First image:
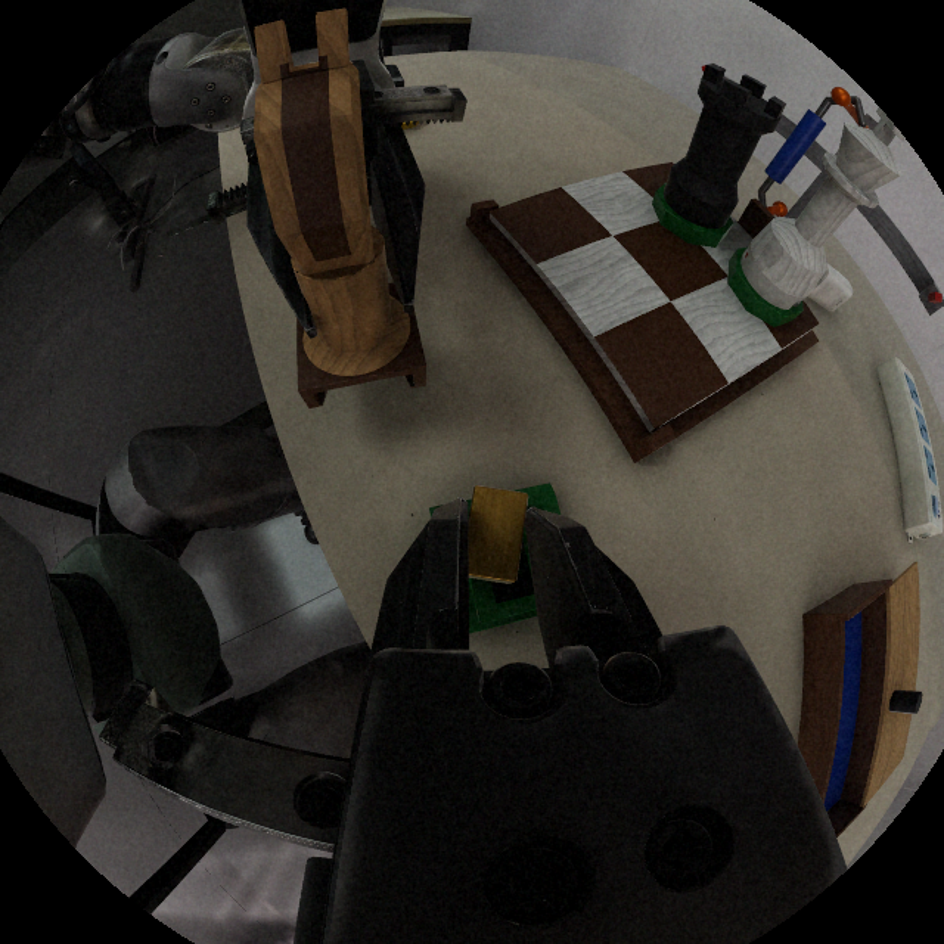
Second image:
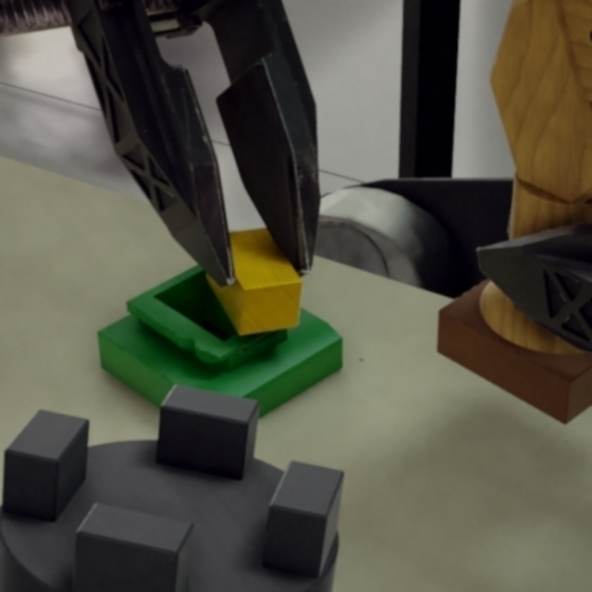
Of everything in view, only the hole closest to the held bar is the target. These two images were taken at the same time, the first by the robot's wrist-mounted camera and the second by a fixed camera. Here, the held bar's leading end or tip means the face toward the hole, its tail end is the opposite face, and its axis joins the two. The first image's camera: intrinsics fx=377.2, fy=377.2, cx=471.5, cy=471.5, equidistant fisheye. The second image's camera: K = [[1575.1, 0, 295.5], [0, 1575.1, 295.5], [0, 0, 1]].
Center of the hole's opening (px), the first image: (514, 561)
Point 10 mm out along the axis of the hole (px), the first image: (521, 559)
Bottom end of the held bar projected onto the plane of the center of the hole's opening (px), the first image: (491, 540)
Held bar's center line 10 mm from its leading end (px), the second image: (254, 270)
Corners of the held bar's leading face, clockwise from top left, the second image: (204, 279), (262, 271), (299, 328), (238, 337)

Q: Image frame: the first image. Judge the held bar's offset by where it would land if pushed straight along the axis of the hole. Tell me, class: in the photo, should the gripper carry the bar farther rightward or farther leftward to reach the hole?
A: It should carry it farther rightward.

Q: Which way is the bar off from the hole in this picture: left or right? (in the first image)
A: left
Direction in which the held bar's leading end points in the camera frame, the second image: [-0.09, 0.82, 0.56]

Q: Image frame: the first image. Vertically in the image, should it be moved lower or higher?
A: Lower

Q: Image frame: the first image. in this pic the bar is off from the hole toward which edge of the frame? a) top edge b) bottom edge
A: a
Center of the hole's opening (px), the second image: (213, 304)

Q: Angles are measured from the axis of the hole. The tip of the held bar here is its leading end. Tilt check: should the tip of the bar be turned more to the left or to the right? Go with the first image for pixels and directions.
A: left

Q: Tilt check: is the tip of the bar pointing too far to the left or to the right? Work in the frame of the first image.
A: right
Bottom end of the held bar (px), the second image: (251, 303)

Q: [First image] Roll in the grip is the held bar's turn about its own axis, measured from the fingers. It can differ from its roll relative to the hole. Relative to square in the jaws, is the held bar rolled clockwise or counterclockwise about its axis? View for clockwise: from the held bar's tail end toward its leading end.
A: Clockwise
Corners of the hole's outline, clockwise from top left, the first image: (477, 525), (529, 514), (549, 595), (497, 609)

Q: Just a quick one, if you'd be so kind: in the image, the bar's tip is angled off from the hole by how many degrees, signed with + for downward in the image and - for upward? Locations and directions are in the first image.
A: +2.7°

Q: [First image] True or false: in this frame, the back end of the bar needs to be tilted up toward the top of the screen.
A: False
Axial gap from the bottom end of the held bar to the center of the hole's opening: 1.7 mm
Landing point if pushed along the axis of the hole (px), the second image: (251, 308)

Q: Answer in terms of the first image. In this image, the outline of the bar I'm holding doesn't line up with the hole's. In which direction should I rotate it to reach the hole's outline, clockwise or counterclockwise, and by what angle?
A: Counterclockwise, 22.4°.

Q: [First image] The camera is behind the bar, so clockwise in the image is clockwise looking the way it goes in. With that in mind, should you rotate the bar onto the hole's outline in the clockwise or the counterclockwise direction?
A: Rotate it in the counterclockwise direction.
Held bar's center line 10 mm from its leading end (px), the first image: (494, 534)
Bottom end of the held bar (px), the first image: (492, 539)

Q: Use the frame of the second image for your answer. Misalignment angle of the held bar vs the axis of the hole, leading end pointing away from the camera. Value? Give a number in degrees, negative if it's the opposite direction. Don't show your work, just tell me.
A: -0.2
